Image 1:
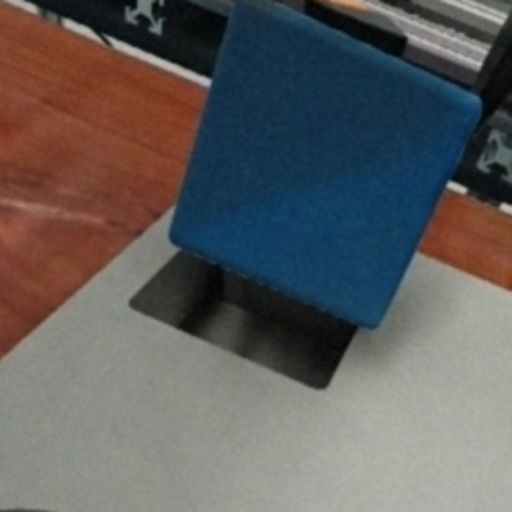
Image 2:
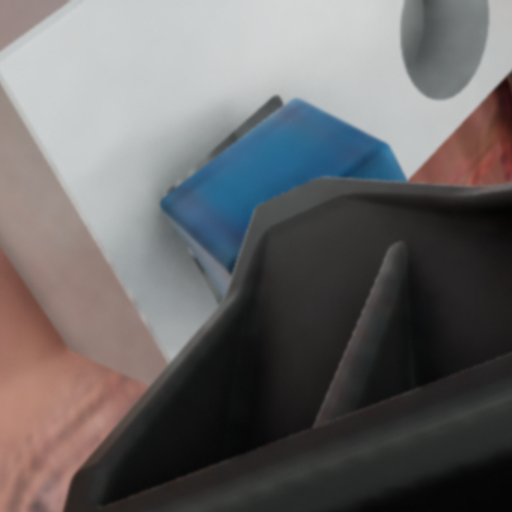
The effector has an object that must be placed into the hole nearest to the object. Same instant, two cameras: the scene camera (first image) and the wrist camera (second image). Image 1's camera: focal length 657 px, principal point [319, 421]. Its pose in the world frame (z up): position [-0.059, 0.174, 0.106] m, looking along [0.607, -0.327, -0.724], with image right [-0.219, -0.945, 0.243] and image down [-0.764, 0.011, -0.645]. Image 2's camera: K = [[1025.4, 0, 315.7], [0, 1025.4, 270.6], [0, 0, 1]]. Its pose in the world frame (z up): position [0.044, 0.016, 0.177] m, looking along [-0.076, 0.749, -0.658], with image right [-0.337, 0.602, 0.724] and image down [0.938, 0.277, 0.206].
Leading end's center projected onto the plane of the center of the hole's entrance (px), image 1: [282, 293]
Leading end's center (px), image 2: [267, 211]
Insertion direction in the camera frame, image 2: [-0.72, -0.21, 0.66]
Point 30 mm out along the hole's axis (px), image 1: [308, 105]
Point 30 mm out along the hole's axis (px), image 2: [378, 241]
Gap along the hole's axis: 5.9 mm
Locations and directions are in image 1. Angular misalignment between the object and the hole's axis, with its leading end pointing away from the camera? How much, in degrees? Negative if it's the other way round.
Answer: -18
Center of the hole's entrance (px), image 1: [265, 292]
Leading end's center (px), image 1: [289, 263]
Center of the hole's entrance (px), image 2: [254, 211]
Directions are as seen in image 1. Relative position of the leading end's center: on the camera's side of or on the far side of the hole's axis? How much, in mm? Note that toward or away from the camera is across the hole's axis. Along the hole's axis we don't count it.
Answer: 0.7 mm to the far side
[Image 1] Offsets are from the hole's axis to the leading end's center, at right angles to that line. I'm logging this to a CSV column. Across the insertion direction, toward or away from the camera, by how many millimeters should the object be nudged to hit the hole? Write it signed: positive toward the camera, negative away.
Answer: 0.7
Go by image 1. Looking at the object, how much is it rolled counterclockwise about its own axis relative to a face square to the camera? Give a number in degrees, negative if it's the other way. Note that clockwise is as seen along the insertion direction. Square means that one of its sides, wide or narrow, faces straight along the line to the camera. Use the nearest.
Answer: -4
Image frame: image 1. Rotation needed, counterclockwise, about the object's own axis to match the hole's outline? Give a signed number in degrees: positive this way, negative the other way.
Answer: -6
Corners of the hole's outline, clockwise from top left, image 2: [160, 196], [278, 91], [332, 224], [231, 328]
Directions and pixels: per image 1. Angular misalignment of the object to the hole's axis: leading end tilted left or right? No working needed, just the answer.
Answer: Left
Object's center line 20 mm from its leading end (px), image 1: [339, 133]
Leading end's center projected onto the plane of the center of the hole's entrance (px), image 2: [245, 205]
